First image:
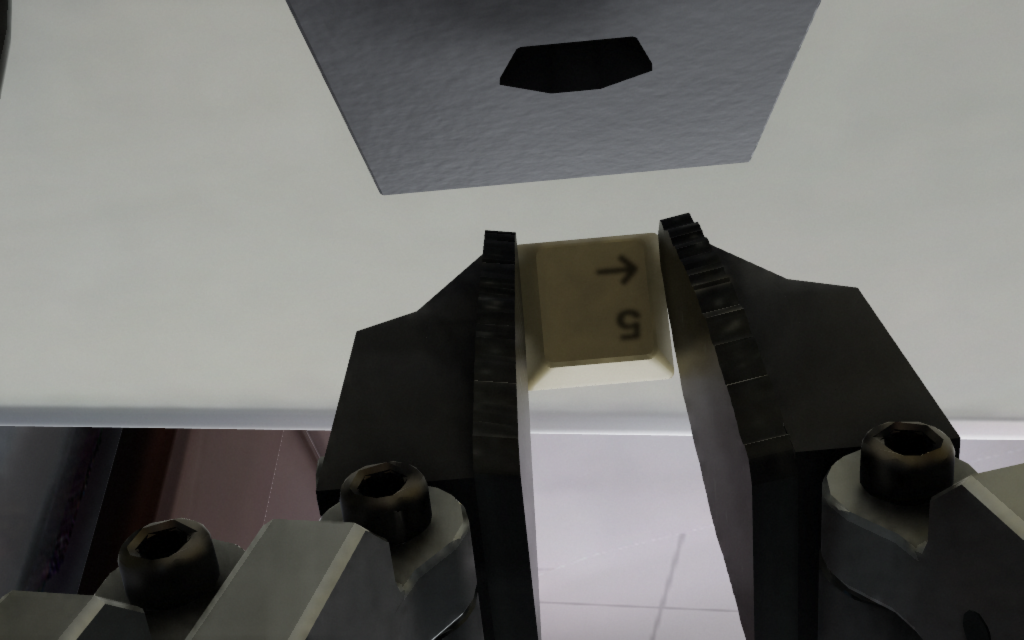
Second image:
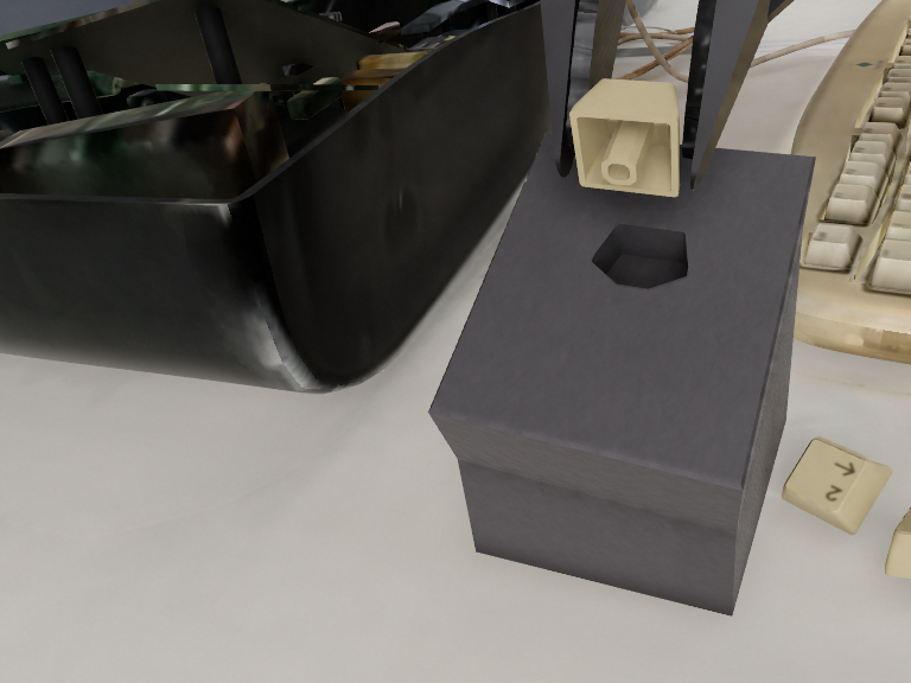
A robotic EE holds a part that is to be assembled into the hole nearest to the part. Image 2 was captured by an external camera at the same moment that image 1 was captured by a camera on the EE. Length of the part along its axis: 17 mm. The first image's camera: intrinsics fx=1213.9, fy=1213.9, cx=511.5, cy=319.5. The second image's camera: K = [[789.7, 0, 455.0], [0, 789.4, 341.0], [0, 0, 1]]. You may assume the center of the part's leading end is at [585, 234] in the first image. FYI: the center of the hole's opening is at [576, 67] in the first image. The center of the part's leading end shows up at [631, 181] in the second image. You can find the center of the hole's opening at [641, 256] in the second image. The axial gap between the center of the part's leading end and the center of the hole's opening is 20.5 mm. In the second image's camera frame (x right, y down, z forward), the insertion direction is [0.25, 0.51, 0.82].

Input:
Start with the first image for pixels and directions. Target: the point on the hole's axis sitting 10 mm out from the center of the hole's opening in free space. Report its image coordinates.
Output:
[583, 147]
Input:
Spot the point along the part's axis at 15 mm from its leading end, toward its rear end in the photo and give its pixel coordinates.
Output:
[597, 362]
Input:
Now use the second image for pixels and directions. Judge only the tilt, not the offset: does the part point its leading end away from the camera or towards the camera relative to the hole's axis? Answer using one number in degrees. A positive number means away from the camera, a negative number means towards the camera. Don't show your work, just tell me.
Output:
-3
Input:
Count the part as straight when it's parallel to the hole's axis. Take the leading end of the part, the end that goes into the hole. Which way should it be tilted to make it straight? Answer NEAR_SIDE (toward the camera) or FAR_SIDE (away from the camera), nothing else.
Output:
FAR_SIDE
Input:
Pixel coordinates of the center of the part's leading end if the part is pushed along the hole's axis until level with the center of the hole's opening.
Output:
[638, 253]
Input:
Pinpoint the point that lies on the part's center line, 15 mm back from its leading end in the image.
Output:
[627, 113]
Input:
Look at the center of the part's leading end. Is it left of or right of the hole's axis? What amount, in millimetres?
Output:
Left, 0.6 mm
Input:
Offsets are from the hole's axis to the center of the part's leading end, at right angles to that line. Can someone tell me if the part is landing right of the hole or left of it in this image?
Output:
It's landing left of it.
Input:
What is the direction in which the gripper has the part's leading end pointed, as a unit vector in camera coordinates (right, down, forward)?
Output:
[0.23, 0.56, 0.80]
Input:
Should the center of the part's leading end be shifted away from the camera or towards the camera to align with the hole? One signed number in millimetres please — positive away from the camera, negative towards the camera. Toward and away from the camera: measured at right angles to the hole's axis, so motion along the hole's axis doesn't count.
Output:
-0.8
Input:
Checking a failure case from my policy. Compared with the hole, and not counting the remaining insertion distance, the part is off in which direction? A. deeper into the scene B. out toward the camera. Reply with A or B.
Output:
A
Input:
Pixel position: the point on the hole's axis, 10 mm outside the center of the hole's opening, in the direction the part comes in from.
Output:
[638, 223]
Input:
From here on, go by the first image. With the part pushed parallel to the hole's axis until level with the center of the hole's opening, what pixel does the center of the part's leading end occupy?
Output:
[569, 66]
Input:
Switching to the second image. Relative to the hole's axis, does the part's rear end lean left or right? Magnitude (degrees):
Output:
Right, 1°
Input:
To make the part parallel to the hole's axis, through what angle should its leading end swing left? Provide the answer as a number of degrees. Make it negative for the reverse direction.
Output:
-1
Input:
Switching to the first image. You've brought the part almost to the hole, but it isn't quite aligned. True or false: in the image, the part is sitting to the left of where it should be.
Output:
True
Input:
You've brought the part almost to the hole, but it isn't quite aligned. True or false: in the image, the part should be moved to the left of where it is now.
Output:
False
